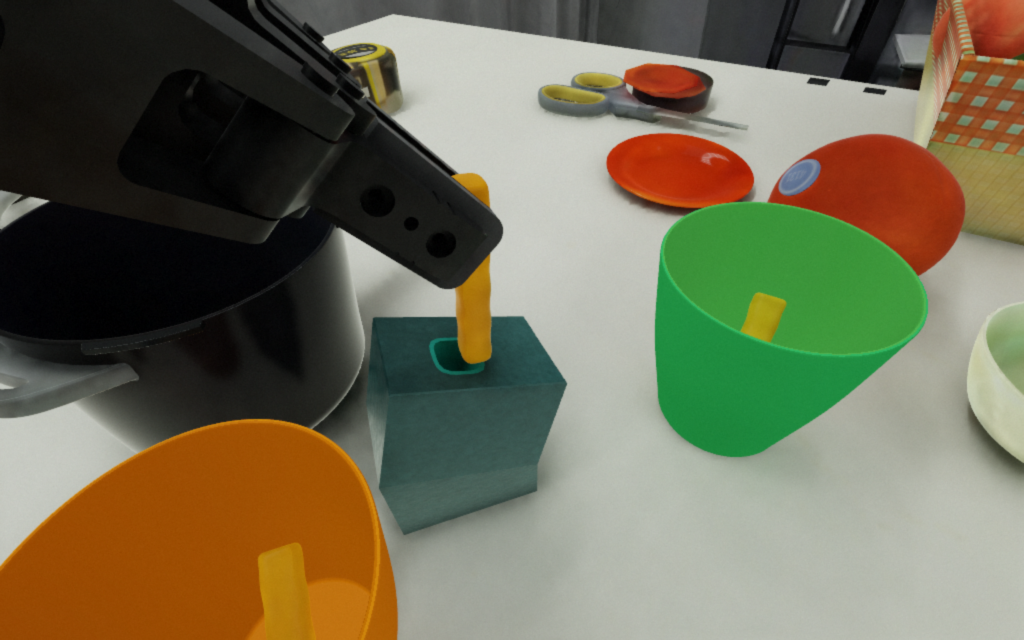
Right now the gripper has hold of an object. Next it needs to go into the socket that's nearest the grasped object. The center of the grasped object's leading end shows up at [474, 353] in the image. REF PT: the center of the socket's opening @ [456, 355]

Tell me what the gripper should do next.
Tilt the object's tail end 11° right and 5° away from the camera, pivoting on its leading end. Shift the object 5.4 mm left. Then push it straight in.

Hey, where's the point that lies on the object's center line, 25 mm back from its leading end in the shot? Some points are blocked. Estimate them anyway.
[472, 285]

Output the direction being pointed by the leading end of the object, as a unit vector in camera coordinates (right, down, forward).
[-0.02, 0.80, 0.60]

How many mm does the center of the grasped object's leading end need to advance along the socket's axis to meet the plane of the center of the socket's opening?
2.5 mm

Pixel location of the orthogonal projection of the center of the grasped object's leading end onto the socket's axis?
[458, 348]

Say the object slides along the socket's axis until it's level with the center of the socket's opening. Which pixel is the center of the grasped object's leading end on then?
[473, 359]

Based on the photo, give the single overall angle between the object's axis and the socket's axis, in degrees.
13

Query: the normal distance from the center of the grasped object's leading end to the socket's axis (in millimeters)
5.4
